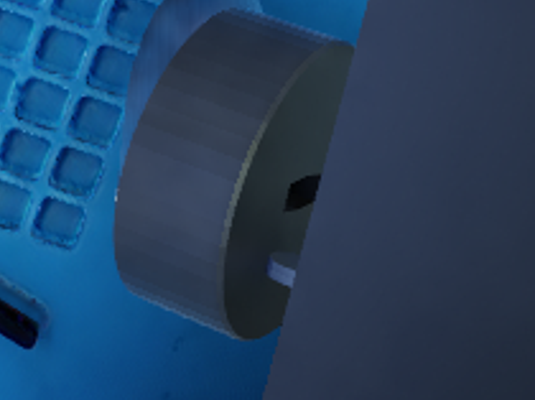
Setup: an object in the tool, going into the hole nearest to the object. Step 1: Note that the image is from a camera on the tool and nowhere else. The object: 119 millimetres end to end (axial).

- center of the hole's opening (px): [302, 192]
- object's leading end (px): [271, 261]
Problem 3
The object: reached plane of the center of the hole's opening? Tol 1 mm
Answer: yes
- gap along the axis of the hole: 0 mm
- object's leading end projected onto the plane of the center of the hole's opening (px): [268, 259]
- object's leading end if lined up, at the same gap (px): [306, 193]
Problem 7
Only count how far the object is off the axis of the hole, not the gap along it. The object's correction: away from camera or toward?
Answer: Away from the camera.
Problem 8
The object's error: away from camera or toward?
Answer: Toward the camera.
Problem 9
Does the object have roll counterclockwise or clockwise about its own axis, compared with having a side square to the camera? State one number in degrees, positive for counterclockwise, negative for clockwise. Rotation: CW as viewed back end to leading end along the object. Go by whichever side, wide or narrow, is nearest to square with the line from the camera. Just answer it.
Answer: 18
